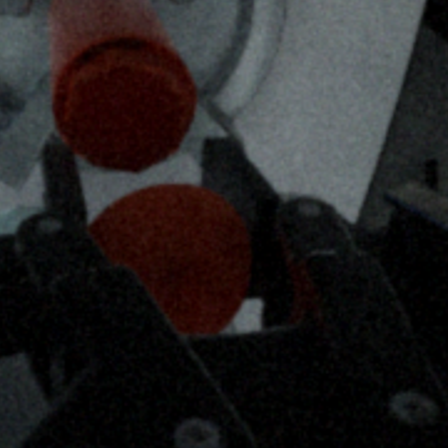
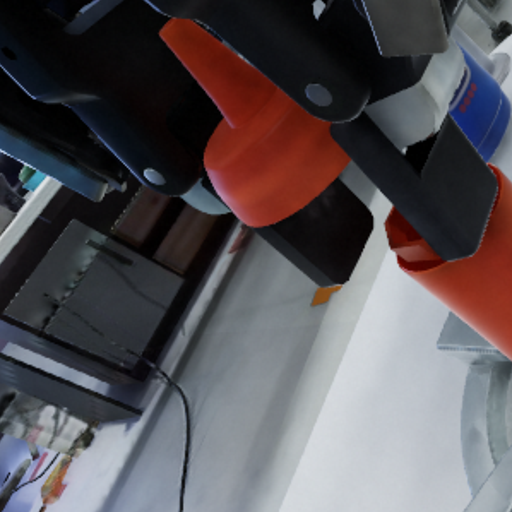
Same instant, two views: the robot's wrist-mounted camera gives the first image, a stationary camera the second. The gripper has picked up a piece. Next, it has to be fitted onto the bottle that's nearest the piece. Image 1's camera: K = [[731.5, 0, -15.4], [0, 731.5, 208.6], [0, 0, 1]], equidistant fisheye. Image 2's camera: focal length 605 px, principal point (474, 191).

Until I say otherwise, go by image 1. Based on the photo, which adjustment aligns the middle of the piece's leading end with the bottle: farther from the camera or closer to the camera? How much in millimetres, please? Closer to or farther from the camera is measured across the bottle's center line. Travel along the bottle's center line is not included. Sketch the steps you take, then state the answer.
Image 1: leading end at (162, 258), bottle at (127, 118)
Image 2: leading end at (308, 152), bottle at (426, 198)
Let g be the gap along the axis, d the offset away from image 1's camera, and s the offset to the right in image 1
s ≈ 2.8 mm
In image 1 it looks 28.3 mm out along the axis: 0.44 g + 0.9 d - 0.02 s = 28.3
In image 2 it looks 23.2 mm out along the axis: 0.89 g - 0.36 d - 0.29 s = 23.2
Solving: g = 33.2 mm, d = 15.3 mm
Answer: Closer, 15.3 mm
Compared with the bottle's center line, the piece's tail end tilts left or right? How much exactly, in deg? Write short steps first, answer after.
Leading end at (162, 258)
20 mm back along its center line: (183, 325)
If it were straight, that would be at (172, 325)
The difference has a component of 10.9 px right
At about 5.58 px/mm, that's 10.9 / 5.58 = 2.0 mm
Its tail end leans asin(2.0 / 20) = 6° that way, so its leading end points left
Answer: Right, 6°
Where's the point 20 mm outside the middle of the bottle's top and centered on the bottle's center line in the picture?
(134, 161)
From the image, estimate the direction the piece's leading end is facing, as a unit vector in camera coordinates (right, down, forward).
[0.00, -0.55, 0.84]
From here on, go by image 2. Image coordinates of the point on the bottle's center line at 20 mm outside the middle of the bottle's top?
(364, 148)
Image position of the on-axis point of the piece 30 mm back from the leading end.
(174, 39)
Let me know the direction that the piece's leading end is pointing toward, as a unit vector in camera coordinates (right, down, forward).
[0.58, 0.58, 0.57]
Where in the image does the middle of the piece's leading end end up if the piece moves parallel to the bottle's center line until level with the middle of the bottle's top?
(427, 242)
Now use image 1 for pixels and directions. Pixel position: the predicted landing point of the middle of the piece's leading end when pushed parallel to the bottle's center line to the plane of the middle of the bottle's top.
(148, 174)
